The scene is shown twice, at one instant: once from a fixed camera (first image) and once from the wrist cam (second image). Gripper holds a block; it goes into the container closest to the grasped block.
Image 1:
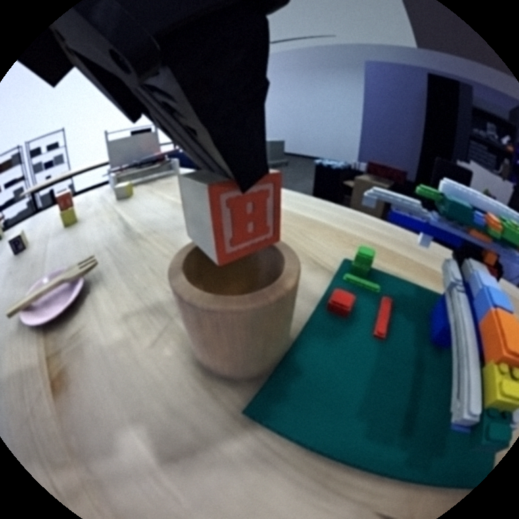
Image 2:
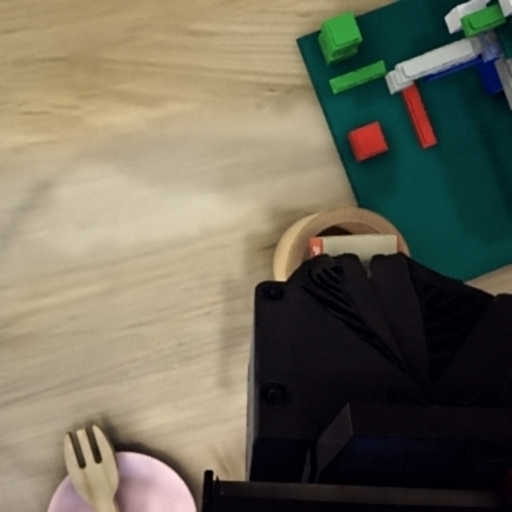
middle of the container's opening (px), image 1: (233,259)
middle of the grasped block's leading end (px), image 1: (231,238)
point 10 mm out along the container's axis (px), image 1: (232,239)
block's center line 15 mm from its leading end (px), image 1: (228,205)
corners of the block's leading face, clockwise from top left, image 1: (188,236), (240,219), (280,241), (219,267)
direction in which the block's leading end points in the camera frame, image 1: [0.02, 0.83, 0.56]
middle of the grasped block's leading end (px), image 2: (345,268)
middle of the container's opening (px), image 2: (349,271)
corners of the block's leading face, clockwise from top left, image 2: (309,237), (378,234), (381,299), (312,303)
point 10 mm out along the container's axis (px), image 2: (355,272)
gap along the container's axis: 8.0 mm
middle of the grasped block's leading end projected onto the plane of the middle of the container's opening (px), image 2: (341,267)
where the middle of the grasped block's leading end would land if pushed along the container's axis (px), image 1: (232,254)

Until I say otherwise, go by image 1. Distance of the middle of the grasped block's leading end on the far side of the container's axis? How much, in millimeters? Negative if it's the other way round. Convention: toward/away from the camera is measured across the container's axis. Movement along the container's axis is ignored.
4.2

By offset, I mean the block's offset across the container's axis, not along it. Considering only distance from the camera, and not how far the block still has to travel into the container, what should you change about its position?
Move it closer to the camera

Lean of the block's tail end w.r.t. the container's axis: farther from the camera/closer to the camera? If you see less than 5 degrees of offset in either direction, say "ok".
ok

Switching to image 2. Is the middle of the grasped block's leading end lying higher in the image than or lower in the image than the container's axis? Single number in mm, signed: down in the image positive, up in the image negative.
-1.7
